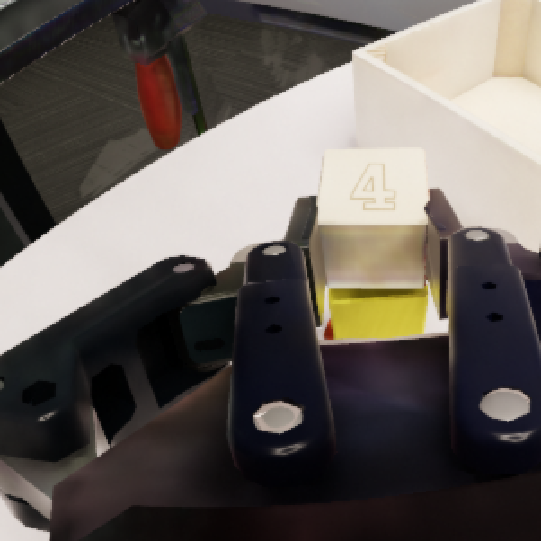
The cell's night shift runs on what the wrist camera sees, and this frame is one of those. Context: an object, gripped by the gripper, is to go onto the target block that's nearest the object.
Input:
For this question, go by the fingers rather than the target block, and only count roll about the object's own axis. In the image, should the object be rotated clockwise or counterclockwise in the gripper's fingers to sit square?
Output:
counterclockwise
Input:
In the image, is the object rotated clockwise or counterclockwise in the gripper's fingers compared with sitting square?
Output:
clockwise
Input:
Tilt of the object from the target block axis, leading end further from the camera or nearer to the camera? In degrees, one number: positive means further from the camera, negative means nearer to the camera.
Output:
+1
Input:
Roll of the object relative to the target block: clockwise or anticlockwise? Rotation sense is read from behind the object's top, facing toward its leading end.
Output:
Clockwise
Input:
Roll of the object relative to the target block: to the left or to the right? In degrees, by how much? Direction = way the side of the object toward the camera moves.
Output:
6° left
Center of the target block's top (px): [375, 259]
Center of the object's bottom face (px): [376, 250]
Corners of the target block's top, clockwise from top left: [326, 227], [416, 221], [430, 295], [327, 303]
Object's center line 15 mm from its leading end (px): [374, 216]
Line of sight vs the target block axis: 40°
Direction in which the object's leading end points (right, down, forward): [0.09, 0.72, 0.69]
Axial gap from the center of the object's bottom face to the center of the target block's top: 4.7 mm
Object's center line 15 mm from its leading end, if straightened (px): [375, 216]
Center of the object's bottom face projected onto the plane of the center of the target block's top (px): [376, 260]
